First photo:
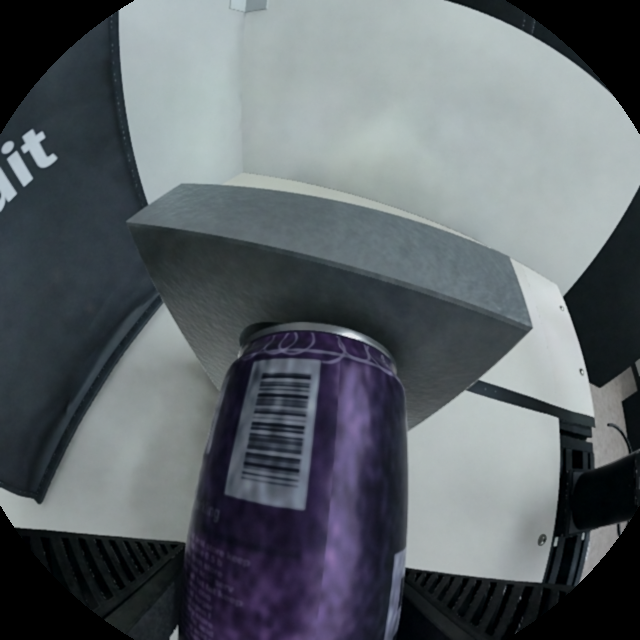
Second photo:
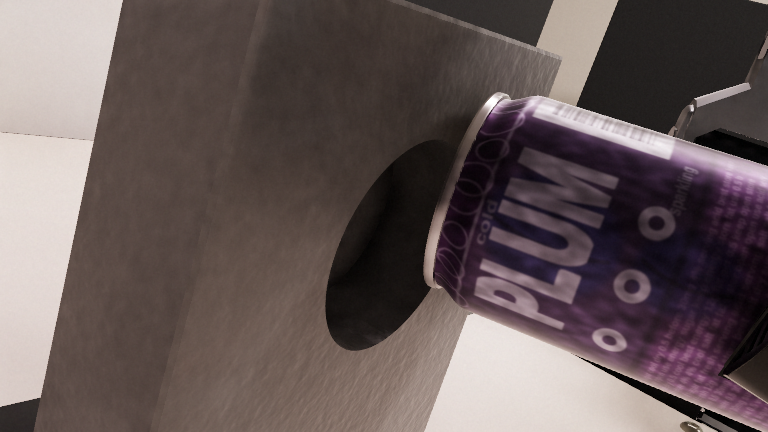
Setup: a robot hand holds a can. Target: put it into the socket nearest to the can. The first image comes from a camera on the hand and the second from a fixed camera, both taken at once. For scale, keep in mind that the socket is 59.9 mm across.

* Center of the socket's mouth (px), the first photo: (303,370)
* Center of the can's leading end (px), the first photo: (316,369)
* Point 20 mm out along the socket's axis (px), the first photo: (285,412)
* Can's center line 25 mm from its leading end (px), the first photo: (308,442)
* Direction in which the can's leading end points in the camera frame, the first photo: [0.09, -0.76, 0.64]
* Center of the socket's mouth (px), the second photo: (402,247)
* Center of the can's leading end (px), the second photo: (462,189)
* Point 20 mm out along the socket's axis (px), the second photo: (466,281)
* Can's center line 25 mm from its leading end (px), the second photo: (555,222)
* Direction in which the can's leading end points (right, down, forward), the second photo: [-0.89, -0.34, 0.29]
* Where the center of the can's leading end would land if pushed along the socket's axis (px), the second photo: (439,179)
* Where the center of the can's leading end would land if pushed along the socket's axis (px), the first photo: (323,352)
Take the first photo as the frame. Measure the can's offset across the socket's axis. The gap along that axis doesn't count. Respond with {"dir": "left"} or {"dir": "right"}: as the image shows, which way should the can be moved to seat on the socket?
{"dir": "left"}
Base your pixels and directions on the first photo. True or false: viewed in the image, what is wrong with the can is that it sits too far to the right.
True
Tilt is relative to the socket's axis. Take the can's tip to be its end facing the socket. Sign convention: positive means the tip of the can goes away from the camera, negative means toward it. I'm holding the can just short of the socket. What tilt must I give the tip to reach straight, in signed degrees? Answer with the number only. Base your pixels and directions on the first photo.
-4
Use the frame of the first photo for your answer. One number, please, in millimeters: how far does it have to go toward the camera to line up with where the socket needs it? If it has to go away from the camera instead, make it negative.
-20 mm
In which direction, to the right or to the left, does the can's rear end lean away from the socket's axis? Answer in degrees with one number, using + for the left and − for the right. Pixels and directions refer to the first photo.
-13
